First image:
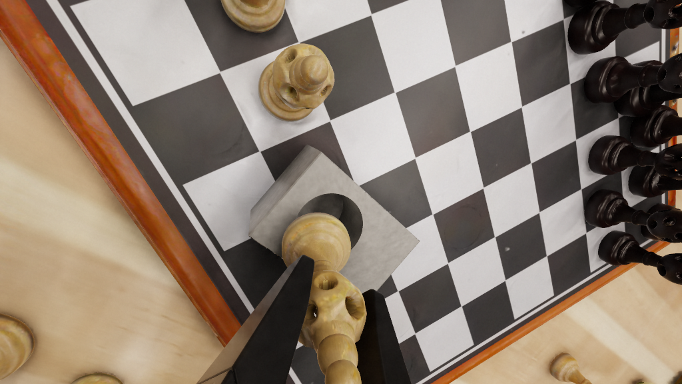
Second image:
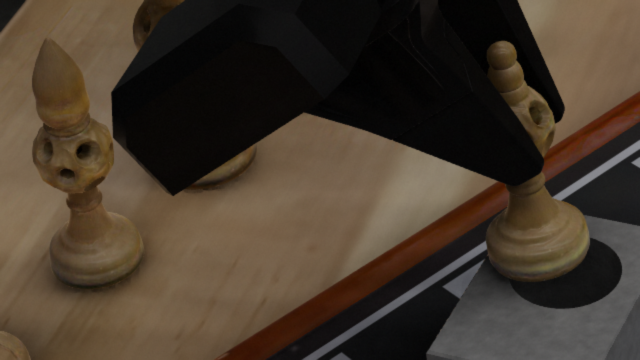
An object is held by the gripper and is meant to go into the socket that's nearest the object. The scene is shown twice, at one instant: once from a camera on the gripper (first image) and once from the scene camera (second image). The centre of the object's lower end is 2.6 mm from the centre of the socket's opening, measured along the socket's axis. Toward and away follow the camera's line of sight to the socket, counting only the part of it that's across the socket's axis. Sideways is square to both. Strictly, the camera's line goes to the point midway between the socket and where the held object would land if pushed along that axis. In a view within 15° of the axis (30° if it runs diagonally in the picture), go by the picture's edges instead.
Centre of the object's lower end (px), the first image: (315, 241)
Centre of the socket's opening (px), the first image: (329, 227)
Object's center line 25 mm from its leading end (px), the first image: (320, 275)
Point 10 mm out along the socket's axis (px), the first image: (335, 236)
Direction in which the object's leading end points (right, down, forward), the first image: [-0.15, -0.31, 0.94]
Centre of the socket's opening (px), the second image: (565, 271)
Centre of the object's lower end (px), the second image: (540, 253)
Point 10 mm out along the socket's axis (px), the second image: (562, 242)
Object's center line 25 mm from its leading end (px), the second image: (525, 178)
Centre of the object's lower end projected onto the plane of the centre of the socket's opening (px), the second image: (541, 261)
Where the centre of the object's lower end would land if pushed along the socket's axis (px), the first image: (314, 238)
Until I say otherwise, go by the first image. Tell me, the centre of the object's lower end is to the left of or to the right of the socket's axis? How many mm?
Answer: Left, 8 mm
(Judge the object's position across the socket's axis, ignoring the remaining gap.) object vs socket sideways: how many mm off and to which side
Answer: 8 mm, left
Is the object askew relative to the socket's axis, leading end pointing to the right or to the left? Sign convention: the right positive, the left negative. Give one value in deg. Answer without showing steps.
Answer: 8
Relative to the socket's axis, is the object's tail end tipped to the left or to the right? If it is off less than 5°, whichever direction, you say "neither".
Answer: Left
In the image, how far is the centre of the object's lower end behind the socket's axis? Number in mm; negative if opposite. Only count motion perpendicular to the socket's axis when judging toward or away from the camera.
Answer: 1
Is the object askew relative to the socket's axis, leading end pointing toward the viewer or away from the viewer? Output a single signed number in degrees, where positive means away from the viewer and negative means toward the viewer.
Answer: 0
